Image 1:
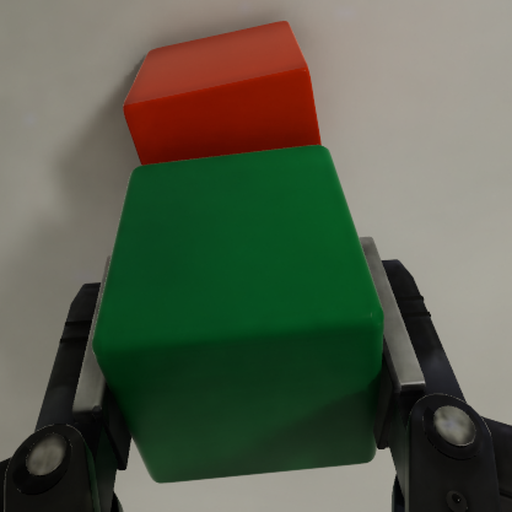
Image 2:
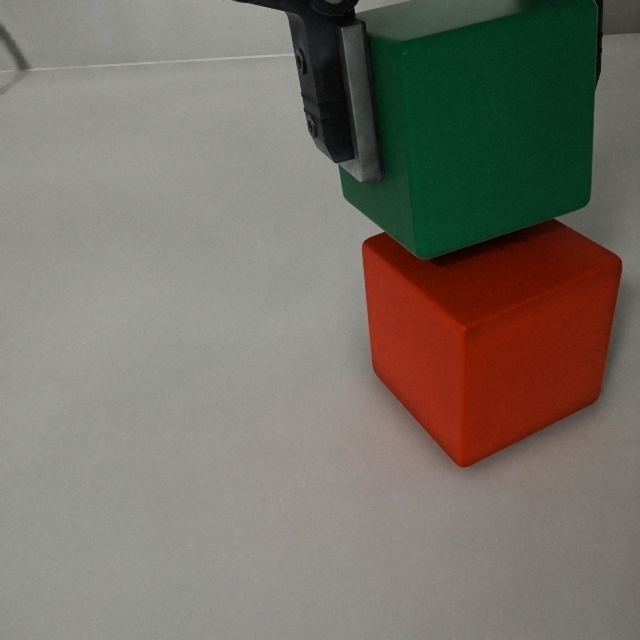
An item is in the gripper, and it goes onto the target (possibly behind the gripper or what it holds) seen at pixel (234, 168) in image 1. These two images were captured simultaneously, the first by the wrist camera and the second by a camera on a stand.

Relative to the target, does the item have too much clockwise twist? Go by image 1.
Yes.
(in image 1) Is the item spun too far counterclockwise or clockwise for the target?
Clockwise
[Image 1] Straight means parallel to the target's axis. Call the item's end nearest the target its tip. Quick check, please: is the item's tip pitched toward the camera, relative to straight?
Yes
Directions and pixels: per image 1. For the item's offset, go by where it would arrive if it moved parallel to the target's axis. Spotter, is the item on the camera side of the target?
No
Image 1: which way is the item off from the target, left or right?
right
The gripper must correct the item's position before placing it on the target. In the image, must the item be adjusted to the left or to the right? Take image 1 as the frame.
To the left
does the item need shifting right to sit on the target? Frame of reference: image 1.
no
